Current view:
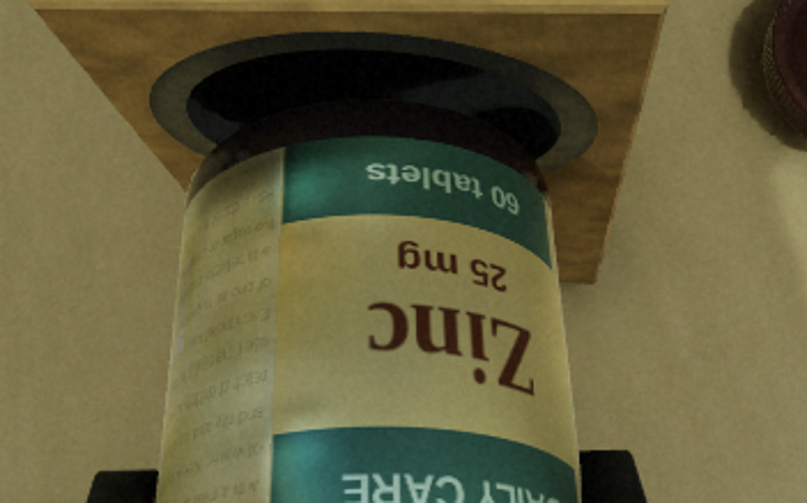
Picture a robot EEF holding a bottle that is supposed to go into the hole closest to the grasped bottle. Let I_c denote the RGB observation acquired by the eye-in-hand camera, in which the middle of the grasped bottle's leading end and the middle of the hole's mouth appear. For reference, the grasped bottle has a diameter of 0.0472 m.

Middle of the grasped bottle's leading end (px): [368, 188]
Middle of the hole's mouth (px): [373, 126]
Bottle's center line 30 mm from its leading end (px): [369, 411]
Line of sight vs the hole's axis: 69.4°
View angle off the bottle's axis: 59.5°
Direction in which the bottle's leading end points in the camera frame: [-0.02, -0.79, 0.61]
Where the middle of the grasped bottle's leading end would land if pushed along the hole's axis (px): [371, 145]
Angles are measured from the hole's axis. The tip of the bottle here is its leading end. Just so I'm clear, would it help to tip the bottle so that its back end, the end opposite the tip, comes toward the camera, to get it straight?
No
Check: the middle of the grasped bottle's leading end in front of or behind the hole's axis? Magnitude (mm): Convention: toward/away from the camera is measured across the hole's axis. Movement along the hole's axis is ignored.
Behind, 7.3 mm
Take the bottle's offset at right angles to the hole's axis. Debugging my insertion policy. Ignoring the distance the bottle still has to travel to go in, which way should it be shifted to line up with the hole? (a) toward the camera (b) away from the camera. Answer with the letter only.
a
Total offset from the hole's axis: 7.3 mm
